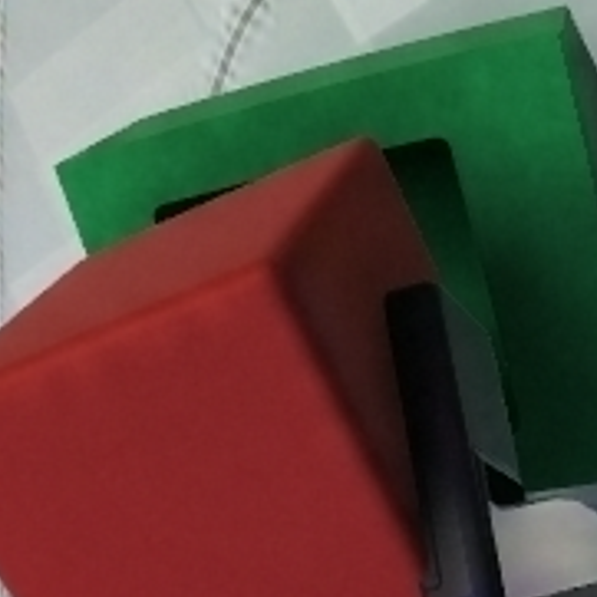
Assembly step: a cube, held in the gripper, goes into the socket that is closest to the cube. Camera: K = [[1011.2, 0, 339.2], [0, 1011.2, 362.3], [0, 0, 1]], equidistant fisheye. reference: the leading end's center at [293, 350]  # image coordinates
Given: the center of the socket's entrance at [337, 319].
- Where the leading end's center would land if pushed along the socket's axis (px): [330, 294]
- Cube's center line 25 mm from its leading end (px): [243, 437]
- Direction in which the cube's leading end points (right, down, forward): [0.21, -0.44, 0.87]
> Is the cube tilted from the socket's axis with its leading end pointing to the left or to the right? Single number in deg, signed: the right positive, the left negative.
-1
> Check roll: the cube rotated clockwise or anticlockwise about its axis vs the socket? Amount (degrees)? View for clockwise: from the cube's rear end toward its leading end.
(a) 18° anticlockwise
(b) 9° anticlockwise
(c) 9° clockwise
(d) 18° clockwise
b
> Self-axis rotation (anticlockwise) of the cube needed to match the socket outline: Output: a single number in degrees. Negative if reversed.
-9
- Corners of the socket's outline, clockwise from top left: [150, 207], [446, 134], [523, 432], [247, 472]
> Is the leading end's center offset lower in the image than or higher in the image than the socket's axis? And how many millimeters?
5 mm higher
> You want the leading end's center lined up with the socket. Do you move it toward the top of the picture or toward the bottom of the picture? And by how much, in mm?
5 mm down
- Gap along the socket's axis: 22 mm
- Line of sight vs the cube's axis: 30°
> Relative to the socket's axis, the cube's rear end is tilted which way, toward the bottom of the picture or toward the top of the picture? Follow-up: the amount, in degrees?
1° down
